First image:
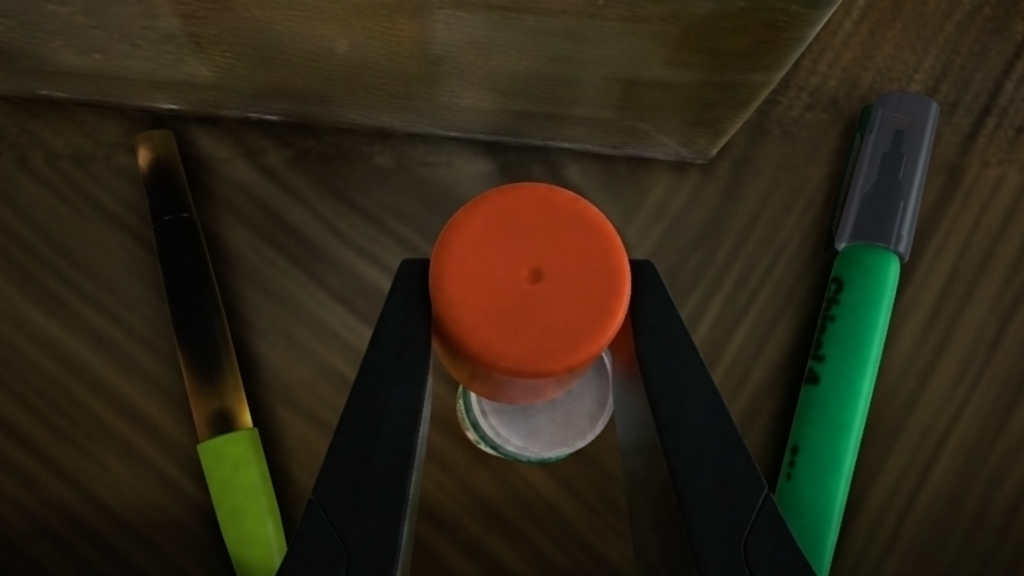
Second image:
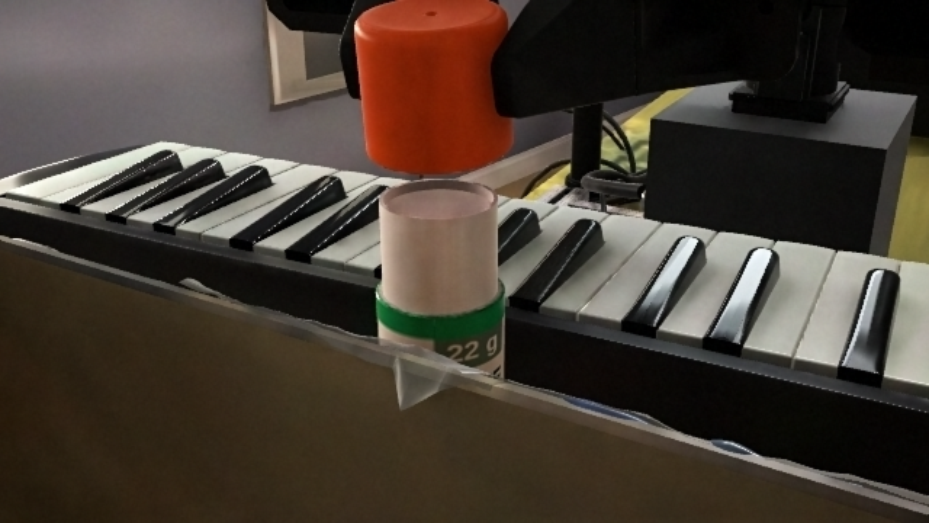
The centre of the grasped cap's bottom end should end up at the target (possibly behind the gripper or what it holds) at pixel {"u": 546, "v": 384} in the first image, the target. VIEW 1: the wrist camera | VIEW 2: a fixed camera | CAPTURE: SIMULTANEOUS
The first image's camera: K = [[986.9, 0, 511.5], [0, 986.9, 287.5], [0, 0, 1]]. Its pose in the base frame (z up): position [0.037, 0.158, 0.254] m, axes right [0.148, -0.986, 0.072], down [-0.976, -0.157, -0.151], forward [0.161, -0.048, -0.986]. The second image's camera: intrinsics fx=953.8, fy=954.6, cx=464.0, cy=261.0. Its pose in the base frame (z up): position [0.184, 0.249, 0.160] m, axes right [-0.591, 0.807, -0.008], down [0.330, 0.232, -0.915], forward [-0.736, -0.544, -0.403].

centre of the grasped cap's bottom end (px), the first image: [517, 317]
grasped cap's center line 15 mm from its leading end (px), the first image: [526, 291]
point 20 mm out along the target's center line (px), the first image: [561, 376]
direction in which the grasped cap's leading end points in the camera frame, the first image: [-0.07, 0.26, 0.96]
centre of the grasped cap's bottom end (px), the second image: [440, 145]
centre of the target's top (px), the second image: [438, 197]
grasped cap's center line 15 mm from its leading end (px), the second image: [433, 62]
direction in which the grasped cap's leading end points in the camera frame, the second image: [0.06, 0.87, 0.49]
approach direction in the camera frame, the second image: [0.01, 0.91, 0.40]
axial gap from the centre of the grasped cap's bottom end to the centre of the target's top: 13.7 mm
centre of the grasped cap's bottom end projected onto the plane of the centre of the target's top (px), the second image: [441, 217]
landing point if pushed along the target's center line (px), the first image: [511, 327]
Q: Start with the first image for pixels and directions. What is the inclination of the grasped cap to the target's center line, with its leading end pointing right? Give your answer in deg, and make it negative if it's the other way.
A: 0
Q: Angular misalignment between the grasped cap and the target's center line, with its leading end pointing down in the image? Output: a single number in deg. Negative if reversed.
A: 6
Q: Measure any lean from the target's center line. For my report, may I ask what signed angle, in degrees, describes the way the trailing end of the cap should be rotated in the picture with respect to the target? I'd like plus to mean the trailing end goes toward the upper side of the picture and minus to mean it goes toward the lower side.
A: -6°
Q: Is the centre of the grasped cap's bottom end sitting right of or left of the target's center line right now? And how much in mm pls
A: 5.6 mm left
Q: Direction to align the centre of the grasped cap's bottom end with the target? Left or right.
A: right
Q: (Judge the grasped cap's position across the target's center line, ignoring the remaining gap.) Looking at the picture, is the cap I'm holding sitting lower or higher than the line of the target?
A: higher
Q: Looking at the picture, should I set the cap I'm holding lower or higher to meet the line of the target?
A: lower
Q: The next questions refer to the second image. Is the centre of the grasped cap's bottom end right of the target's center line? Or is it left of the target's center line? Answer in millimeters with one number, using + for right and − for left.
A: 0.5
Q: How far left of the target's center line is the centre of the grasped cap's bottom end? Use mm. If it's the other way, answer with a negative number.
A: -0.5
